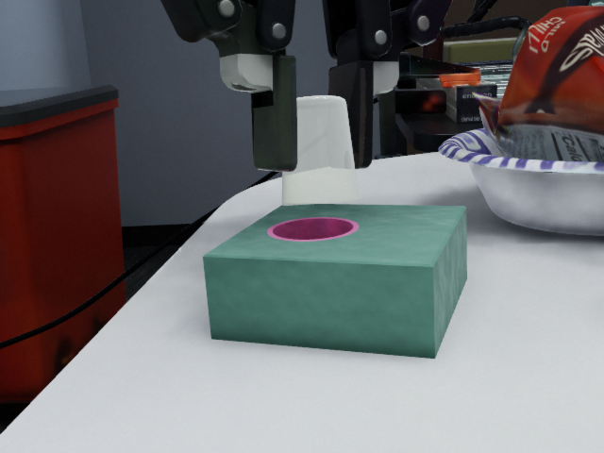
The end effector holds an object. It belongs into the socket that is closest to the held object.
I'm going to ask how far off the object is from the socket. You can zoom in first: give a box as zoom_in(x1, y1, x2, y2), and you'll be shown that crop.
zoom_in(240, 50, 450, 260)
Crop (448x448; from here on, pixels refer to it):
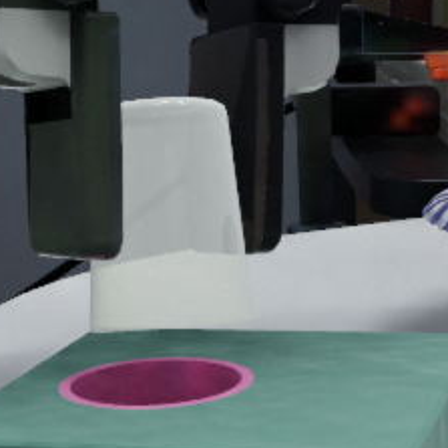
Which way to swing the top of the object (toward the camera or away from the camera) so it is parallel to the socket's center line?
toward
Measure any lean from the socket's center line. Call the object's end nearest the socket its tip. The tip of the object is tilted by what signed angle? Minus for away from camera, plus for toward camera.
+13°
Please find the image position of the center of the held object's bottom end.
[172, 327]
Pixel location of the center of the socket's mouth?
[155, 381]
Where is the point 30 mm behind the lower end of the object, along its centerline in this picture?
[161, 142]
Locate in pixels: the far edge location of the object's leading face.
[171, 328]
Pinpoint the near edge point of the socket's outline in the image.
[156, 405]
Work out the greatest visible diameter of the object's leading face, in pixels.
164 px
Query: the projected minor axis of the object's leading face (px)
2 px
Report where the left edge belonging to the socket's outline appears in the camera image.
[70, 386]
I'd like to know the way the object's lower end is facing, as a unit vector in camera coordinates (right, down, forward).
[0.06, 1.00, 0.02]
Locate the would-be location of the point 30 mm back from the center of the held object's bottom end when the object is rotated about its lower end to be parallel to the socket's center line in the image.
[161, 142]
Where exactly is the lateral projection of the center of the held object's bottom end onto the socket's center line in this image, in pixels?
[152, 325]
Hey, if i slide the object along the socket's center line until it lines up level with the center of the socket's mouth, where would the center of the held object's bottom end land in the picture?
[175, 384]
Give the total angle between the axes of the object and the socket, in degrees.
13°
